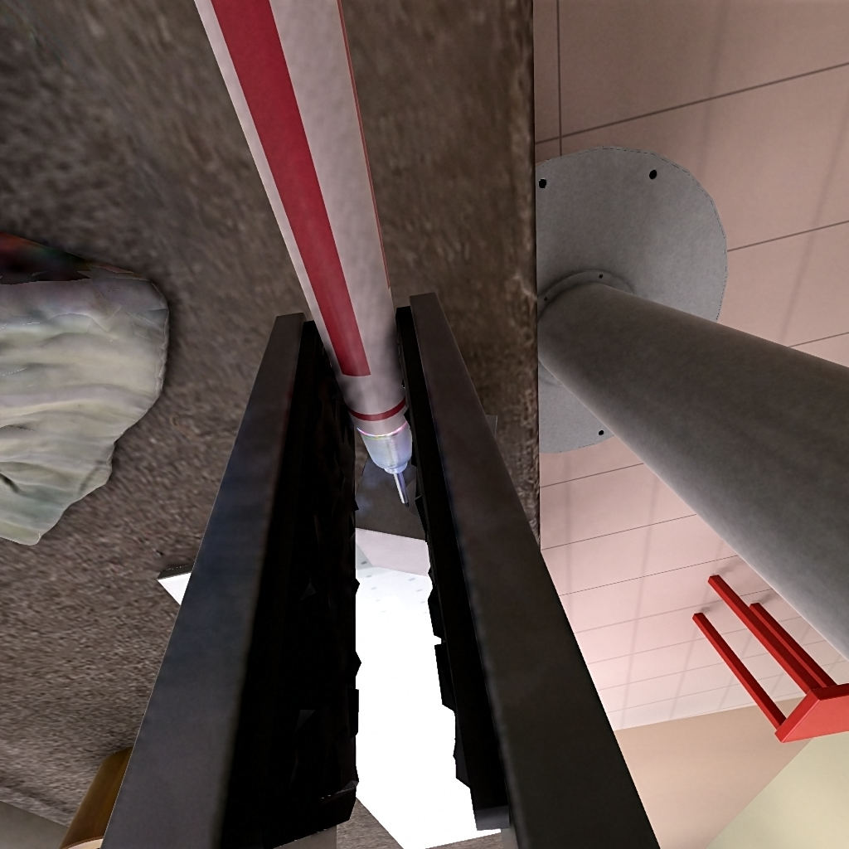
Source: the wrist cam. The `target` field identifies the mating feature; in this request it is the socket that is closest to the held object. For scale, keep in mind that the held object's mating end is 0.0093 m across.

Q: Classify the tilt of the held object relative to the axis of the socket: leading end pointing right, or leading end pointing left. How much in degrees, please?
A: right, 1°

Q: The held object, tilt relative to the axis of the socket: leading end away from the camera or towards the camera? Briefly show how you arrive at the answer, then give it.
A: If it were straight, the held object would be seen about 21° from end-on
It's seen about 28° from end-on
Its rear end leans 28 - 21 = 7° away from the camera, so its leading end points towards the camera
Answer: towards

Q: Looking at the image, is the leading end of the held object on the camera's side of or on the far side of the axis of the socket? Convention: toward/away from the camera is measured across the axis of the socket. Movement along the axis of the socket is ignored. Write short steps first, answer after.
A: Leading end at x=406, y=506, socket at x=427, y=496
Gap along the axis ≈ 5.4 mm
Pushed straight in, it lands at x=408, y=513
Its miss has a component of 13.8 px towards the camera
Scale that way ≈ 3.56 px/mm
Offset = 13.8 / 3.56 = 3.9 mm
Answer: camera's side
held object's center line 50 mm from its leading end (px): x=364, y=351
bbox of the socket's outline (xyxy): [404, 475, 450, 518]
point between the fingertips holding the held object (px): x=372, y=369
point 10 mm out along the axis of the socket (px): x=425, y=480
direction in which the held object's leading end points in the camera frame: [0.09, 0.63, 0.77]
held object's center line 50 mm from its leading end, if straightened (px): x=376, y=376
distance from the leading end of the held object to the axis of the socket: 6.9 mm
